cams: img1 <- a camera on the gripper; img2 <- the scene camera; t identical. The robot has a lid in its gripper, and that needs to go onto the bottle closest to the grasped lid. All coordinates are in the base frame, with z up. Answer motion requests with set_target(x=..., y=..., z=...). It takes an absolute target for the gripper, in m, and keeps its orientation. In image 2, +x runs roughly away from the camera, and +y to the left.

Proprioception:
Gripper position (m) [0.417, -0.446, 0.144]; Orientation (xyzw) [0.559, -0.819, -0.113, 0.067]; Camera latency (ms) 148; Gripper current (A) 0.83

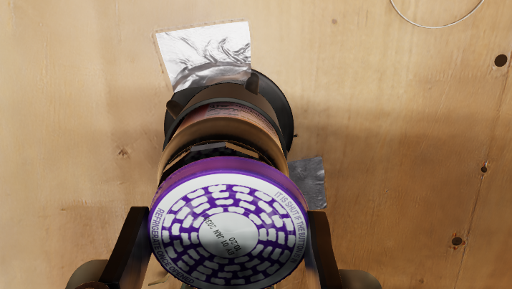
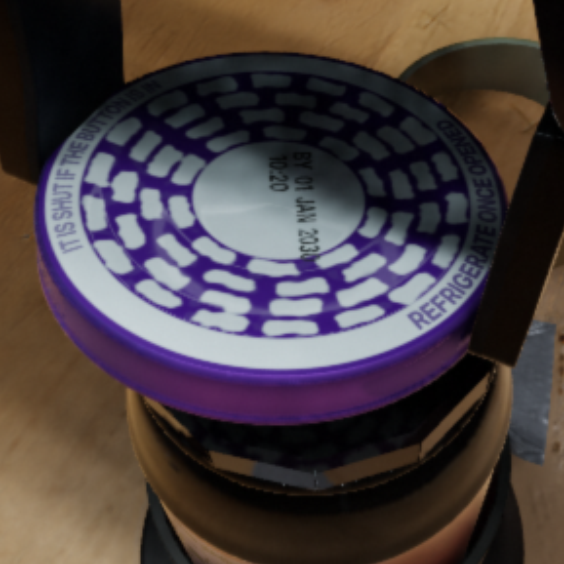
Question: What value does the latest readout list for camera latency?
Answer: 148 ms

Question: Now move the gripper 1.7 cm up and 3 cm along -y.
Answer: set_target(x=0.417, y=-0.476, z=0.161)

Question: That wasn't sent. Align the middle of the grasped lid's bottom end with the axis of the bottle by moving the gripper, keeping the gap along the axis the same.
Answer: set_target(x=0.415, y=-0.451, z=0.144)
